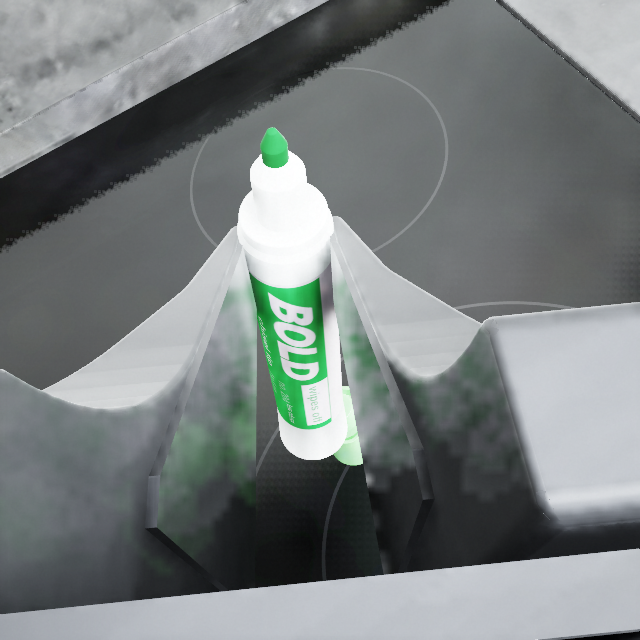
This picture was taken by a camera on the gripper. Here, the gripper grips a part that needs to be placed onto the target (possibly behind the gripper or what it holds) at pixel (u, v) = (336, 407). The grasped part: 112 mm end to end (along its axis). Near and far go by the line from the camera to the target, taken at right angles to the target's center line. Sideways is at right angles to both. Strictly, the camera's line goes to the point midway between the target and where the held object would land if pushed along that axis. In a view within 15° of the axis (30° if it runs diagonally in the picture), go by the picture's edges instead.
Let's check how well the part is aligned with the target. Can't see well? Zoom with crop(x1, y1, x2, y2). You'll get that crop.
crop(260, 360, 420, 520)
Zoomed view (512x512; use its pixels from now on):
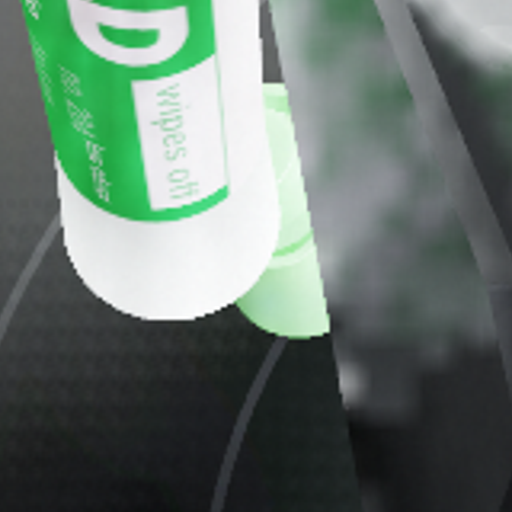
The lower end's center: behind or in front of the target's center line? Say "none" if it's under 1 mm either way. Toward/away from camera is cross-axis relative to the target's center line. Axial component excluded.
In front
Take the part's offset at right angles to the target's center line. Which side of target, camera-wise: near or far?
Near.
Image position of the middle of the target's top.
[244, 150]
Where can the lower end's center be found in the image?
[171, 219]
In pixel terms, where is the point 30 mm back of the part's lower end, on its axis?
[149, 60]
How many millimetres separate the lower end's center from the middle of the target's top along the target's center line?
3.4 mm
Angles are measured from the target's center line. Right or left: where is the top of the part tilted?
right
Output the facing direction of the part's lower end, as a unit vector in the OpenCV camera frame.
[0.05, 0.53, 0.85]
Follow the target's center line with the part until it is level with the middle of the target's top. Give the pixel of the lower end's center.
[180, 233]
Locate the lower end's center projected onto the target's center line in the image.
[236, 135]
